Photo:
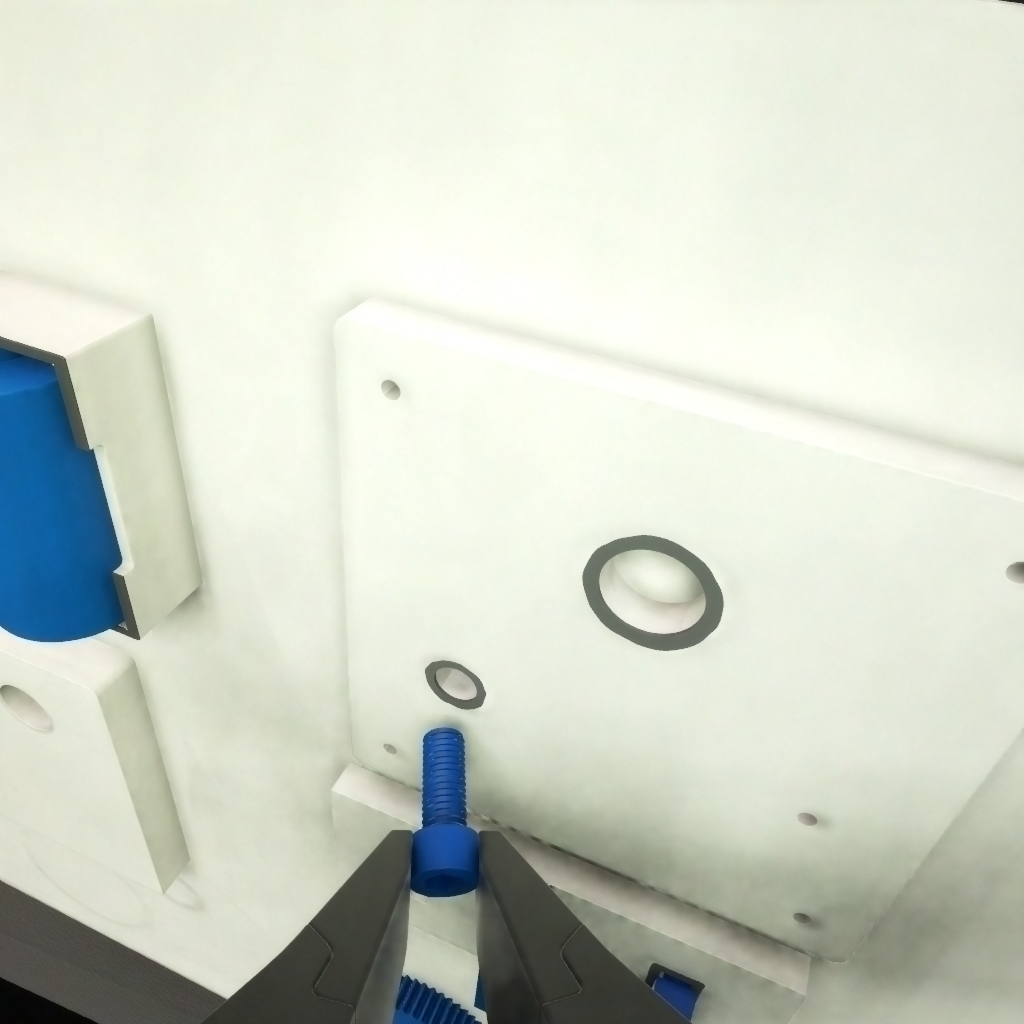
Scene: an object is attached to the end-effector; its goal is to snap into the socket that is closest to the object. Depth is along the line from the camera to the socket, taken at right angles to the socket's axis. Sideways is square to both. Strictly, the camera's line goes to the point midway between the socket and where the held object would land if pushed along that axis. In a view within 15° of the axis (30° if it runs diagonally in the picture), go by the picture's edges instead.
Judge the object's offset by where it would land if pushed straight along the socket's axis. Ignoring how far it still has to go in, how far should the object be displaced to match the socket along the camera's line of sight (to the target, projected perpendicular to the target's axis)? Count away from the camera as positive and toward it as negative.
-9.4 mm
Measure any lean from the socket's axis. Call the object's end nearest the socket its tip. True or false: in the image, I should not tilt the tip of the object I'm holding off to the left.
True
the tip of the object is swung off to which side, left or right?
left
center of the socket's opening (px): (455, 685)
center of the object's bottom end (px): (443, 738)
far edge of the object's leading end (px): (437, 749)
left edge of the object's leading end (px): (423, 735)
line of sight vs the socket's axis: 53°
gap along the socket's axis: 5.4 mm
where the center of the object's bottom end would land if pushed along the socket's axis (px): (455, 718)
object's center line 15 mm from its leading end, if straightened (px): (408, 799)
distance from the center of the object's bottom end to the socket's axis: 10.0 mm
